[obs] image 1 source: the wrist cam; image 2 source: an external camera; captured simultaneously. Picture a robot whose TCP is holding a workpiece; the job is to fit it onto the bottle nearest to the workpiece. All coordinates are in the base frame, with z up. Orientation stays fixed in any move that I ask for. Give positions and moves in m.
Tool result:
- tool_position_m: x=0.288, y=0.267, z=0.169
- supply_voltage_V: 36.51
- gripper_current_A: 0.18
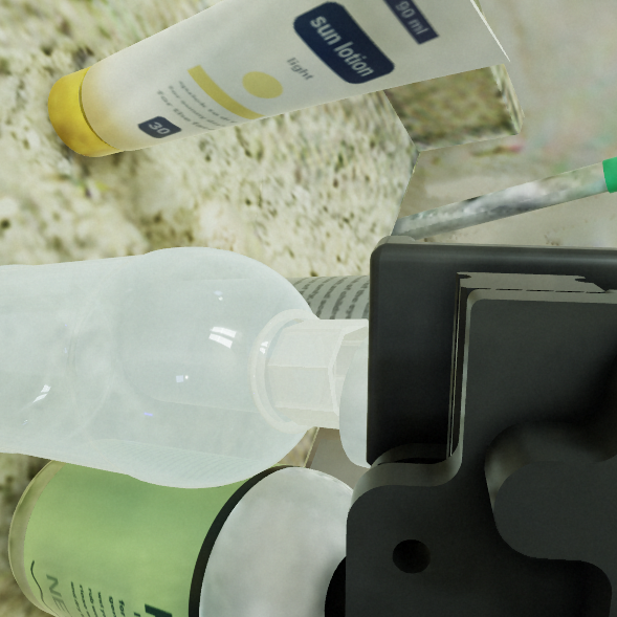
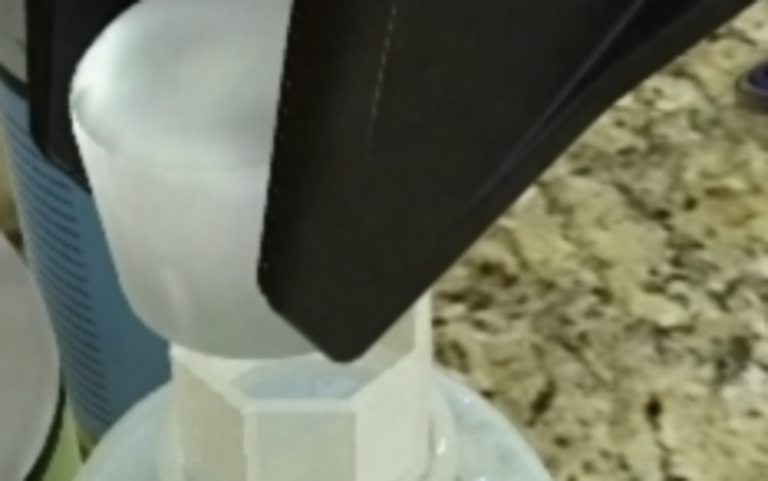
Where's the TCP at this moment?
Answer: x=0.288, y=0.267, z=0.169
